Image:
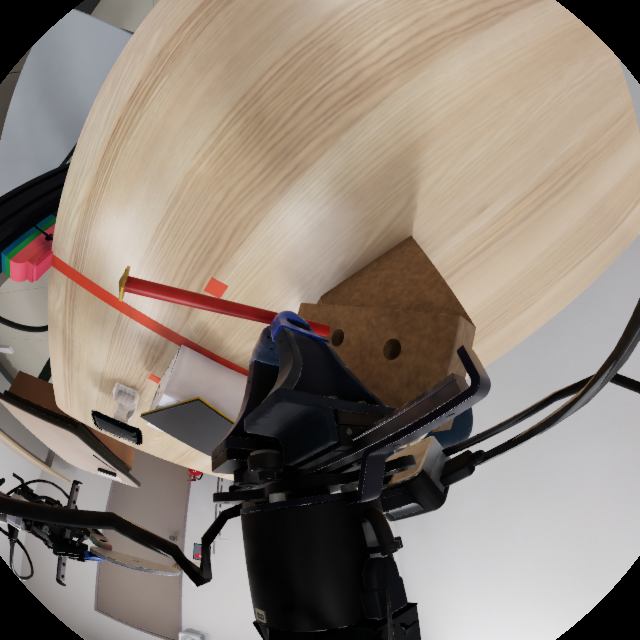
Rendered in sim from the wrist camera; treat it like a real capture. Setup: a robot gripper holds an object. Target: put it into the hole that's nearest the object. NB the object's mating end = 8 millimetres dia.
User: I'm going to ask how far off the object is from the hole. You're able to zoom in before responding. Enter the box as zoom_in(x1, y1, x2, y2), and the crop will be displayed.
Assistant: zoom_in(270, 270, 370, 370)
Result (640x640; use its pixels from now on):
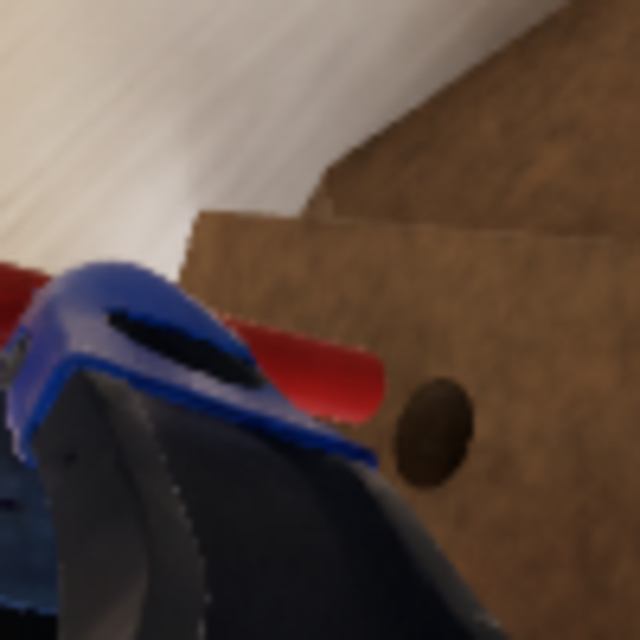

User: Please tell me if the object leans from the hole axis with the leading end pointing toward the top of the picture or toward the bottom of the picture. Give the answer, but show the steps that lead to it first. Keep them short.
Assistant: Leading end at [375, 390]
30 mm back along its center line: [148, 338]
If it were straight, that would be at [151, 317]
The difference has a component of 21.4 px toward the bottom of the picture
At about 10.19 px/mm, that's 21.4 / 10.19 = 2.1 mm
Its tail end leans asin(2.1 / 30) = 4° that way, so its leading end points toward the top of the picture
Answer: up

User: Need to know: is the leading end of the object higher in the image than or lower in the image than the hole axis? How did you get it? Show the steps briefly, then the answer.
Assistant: Leading end at [375, 390], hole at [432, 433]
Gap along the axis ≈ 11.6 mm
Pushed straight in, it lands at [451, 414]
Its miss has a component of 23.7 px toward the top of the picture
Scale that way ≈ 8.85 px/mm
Offset = 23.7 / 8.85 = 2.7 mm
Answer: higher

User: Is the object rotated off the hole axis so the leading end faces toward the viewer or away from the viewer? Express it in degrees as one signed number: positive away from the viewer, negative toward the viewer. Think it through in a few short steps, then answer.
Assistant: Leading end at [375, 390]
30 mm back along its center line: [148, 338]
If it were straight, that would be at [151, 317]
The difference has a component of 3.0 px toward the viewer
At about 5.35 px/mm, that's 3.0 / 5.35 = 0.6 mm
Its tail end leans asin(0.6 / 30) = 1° that way, so its leading end points away from the viewer
Answer: 1
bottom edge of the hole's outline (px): [415, 488]
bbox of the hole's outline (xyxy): [393, 377, 474, 489]
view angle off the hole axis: 48 deg
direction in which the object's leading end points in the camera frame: [0.76, 0.19, 0.62]
